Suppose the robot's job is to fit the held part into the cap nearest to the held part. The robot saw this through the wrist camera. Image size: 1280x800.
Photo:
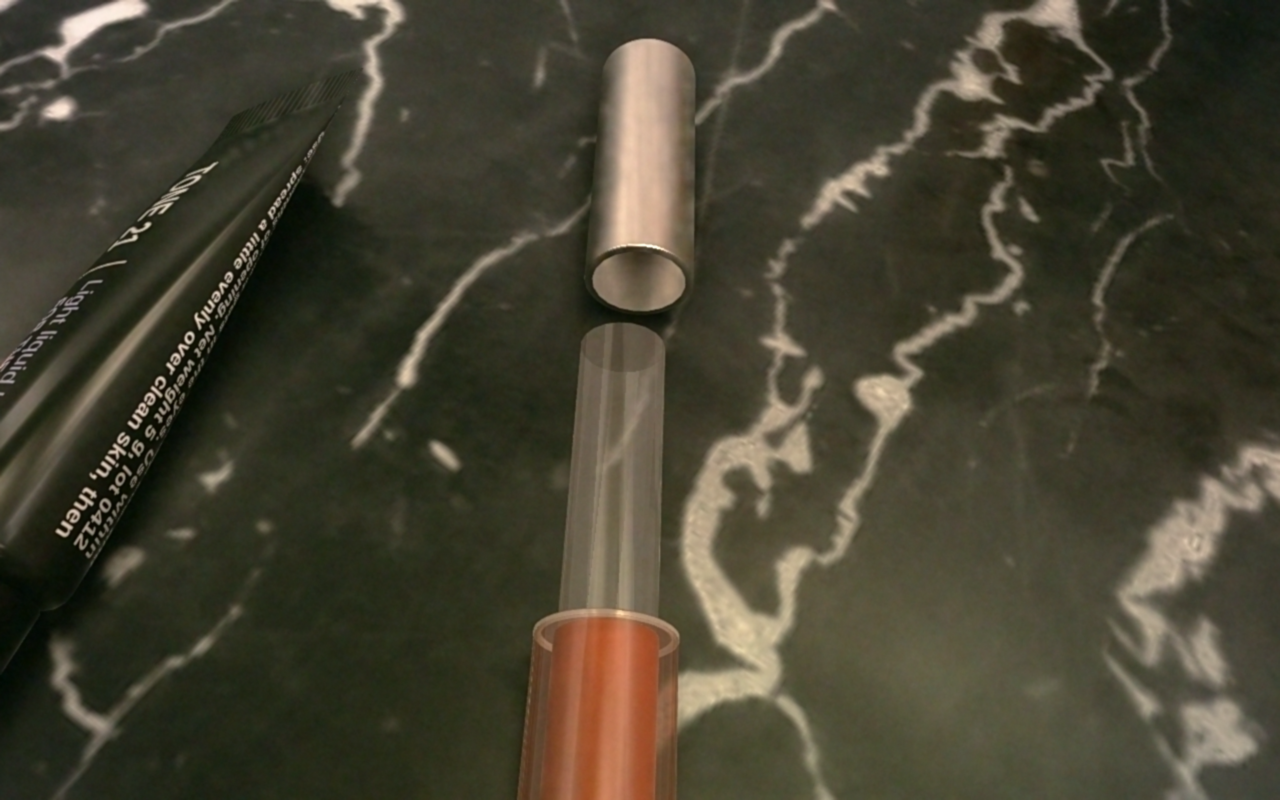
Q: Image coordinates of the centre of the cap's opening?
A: (638, 282)

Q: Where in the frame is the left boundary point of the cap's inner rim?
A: (592, 279)

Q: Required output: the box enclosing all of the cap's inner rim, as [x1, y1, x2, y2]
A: [592, 251, 685, 310]

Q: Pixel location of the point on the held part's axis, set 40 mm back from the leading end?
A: (604, 665)

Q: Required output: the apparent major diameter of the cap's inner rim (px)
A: 92 px

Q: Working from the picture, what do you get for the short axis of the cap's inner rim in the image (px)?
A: 59 px

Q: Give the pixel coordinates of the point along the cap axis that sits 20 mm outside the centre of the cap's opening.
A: (632, 416)

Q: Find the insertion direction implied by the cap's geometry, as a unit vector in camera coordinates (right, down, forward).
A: [0.04, -0.85, 0.53]

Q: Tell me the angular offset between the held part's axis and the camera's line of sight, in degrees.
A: 54 degrees

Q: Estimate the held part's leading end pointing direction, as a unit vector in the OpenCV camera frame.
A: [0.04, -0.84, 0.54]

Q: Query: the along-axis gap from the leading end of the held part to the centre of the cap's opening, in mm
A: 9.0 mm

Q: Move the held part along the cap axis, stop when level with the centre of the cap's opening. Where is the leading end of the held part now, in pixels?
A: (626, 291)

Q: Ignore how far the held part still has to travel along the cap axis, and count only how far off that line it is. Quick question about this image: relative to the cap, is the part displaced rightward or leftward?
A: It's displaced leftward.

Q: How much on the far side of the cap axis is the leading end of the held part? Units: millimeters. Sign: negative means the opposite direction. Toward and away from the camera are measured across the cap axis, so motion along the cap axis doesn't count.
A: 1.9

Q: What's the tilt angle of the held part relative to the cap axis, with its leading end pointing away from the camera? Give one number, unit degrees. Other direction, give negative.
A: 1

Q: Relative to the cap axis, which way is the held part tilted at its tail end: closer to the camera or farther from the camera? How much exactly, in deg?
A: closer, 1 degree
